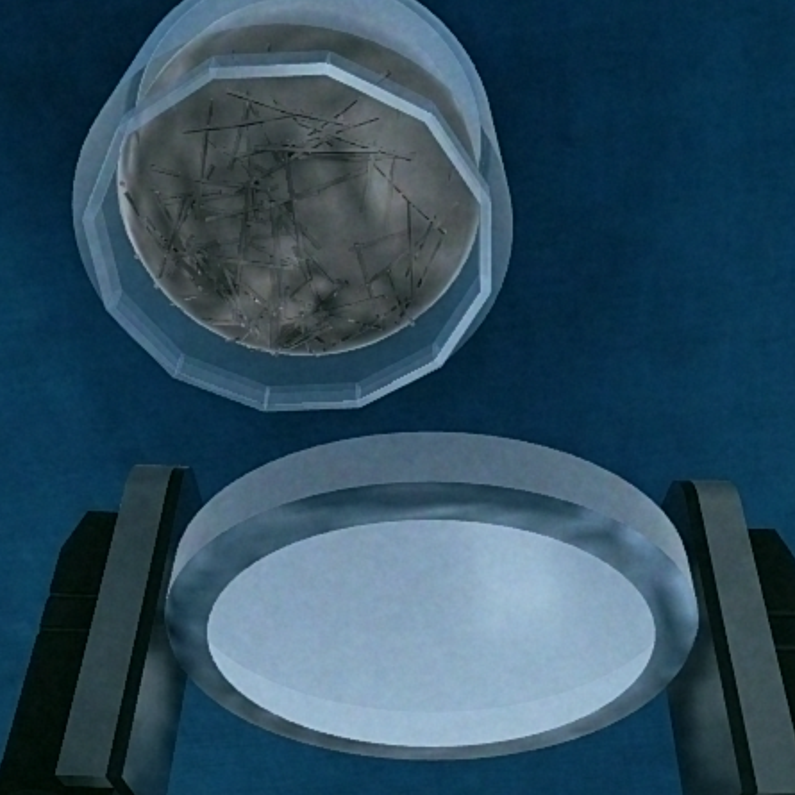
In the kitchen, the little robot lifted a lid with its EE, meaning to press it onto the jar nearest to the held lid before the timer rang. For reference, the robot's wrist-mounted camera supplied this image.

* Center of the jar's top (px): (292, 257)
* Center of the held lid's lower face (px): (430, 596)
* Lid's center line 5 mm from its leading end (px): (430, 633)
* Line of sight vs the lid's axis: 59 degrees
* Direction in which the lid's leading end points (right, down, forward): [0.01, -0.68, 0.73]
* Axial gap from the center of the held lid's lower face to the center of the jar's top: 3.50 cm
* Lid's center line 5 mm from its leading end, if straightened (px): (431, 630)
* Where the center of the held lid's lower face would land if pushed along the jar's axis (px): (423, 410)

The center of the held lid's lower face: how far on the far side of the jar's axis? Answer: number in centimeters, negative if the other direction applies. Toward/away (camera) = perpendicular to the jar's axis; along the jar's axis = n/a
+2.58

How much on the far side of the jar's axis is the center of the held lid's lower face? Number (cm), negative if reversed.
+2.58

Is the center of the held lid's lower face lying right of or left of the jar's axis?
Right

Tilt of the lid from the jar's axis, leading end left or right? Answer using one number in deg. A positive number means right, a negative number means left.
+1

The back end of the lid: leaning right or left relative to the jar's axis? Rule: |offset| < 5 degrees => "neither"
neither

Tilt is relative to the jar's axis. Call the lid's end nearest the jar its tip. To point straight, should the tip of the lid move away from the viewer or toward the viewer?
away
